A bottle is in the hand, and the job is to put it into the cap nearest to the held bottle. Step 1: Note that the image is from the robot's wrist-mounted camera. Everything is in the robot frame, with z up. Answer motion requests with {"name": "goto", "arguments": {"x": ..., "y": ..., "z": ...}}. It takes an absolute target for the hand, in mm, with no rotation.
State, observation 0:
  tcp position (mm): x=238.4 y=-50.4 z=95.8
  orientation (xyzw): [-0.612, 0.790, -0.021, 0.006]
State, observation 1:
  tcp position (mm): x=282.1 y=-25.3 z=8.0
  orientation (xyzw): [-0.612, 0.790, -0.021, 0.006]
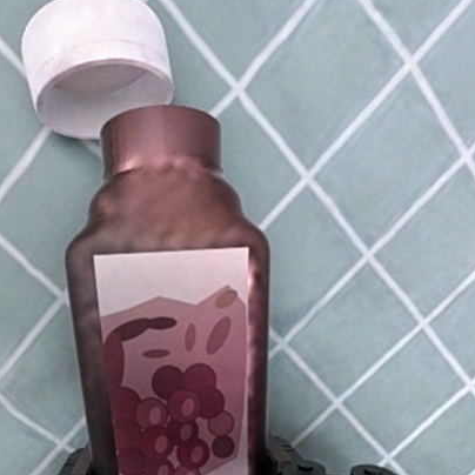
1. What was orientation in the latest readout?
[-0.612, 0.790, -0.021, 0.006]

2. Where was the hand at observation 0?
x=238.4 y=-50.4 z=95.8

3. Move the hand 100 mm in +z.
{"name": "goto", "arguments": {"x": 282.1, "y": -25.3, "z": 108.0}}
